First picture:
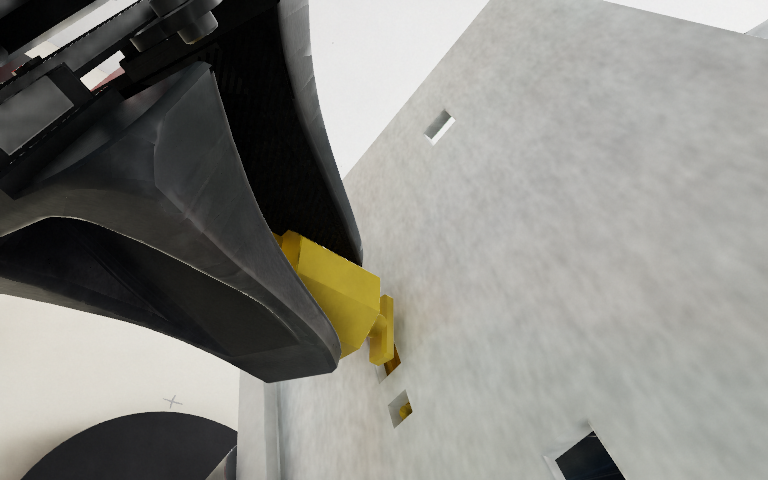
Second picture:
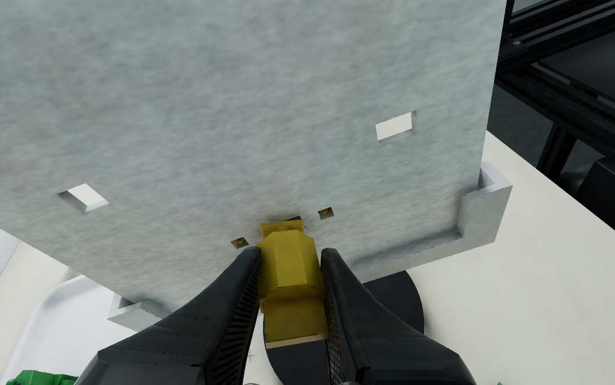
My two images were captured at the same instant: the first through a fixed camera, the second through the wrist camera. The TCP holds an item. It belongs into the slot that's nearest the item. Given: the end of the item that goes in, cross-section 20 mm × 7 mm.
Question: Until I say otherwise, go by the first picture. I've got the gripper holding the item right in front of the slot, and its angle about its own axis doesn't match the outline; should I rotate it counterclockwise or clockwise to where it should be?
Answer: Rotate it 20° counterclockwise.
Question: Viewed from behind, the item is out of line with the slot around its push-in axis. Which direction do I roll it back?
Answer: Counterclockwise
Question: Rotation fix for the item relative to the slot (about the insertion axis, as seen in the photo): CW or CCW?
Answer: CCW
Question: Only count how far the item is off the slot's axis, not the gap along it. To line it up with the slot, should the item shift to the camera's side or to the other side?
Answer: the other side
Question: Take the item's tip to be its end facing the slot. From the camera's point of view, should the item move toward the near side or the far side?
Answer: Toward the far side.
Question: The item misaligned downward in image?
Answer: No
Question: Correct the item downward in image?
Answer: Yes
